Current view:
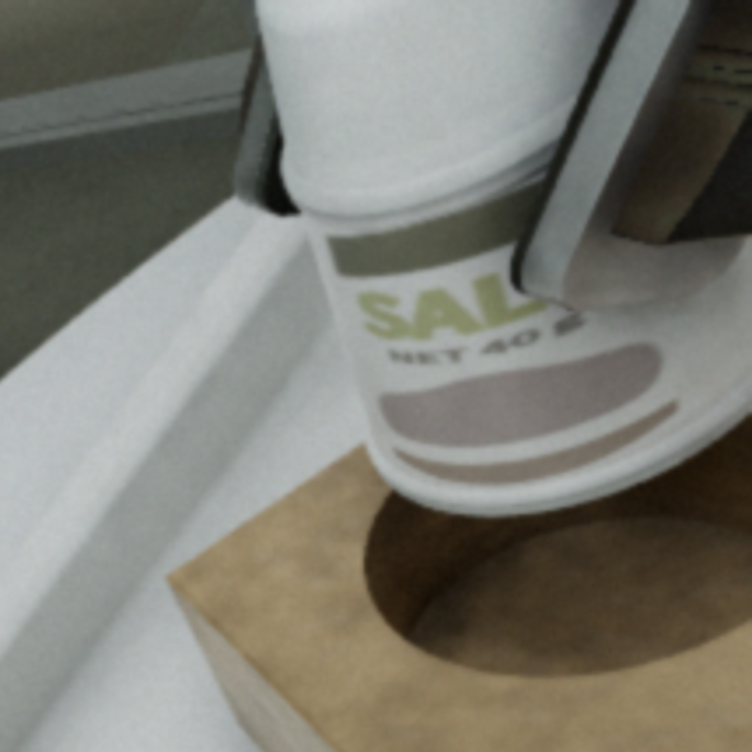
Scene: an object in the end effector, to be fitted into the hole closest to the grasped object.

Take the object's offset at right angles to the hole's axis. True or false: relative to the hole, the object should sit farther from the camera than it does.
False
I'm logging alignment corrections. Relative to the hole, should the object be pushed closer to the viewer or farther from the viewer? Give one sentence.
It should be pushed closer to the viewer.
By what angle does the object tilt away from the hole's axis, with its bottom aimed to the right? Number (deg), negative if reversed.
6.3
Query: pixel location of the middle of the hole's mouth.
(579, 520)
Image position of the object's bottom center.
(566, 372)
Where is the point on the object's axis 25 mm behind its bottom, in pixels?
(519, 229)
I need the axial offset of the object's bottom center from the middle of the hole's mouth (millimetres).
13
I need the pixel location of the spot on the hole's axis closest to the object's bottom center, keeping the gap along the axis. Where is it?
(572, 456)
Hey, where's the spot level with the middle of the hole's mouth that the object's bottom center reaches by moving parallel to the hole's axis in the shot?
(573, 439)
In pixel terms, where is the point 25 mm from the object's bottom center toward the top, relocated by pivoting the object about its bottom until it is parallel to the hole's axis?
(548, 218)
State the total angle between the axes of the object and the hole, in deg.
6.3
